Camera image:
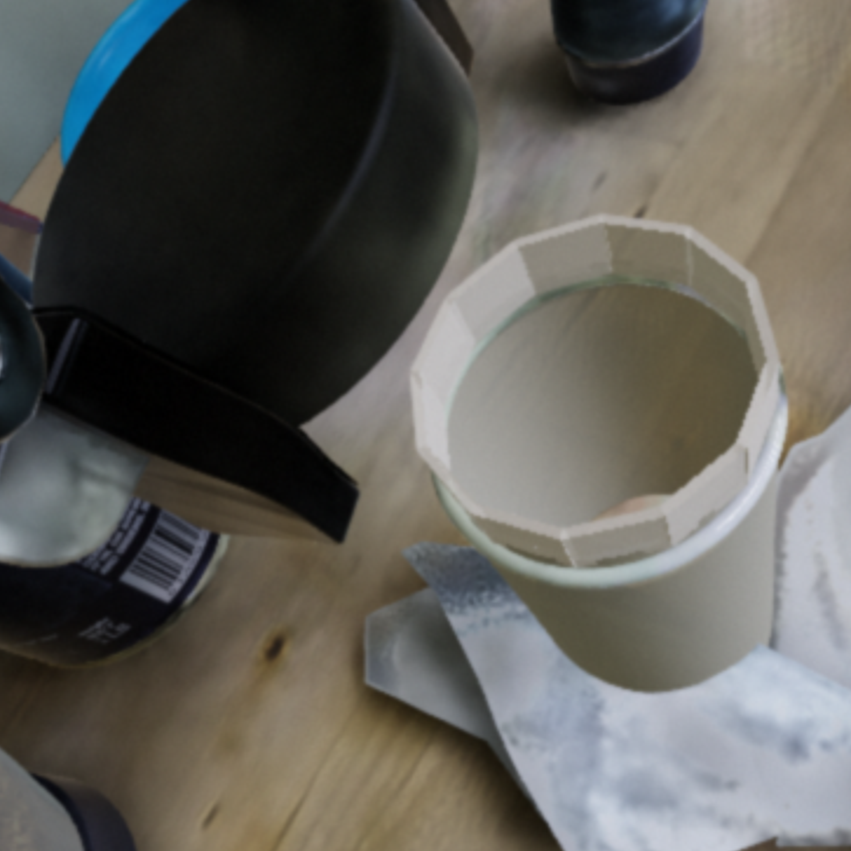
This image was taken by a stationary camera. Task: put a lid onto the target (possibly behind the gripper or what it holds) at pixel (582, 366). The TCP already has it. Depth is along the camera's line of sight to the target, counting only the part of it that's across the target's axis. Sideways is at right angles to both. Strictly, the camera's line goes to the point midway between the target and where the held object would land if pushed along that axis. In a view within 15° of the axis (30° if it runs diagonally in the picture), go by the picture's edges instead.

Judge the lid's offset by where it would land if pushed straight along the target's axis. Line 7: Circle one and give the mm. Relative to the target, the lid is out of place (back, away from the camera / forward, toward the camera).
Back, away from the camera, 19.1 mm

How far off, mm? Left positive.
22.9 mm

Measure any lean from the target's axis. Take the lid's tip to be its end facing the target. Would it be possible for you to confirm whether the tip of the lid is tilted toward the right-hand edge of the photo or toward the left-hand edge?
It is tilted toward the right-hand edge.
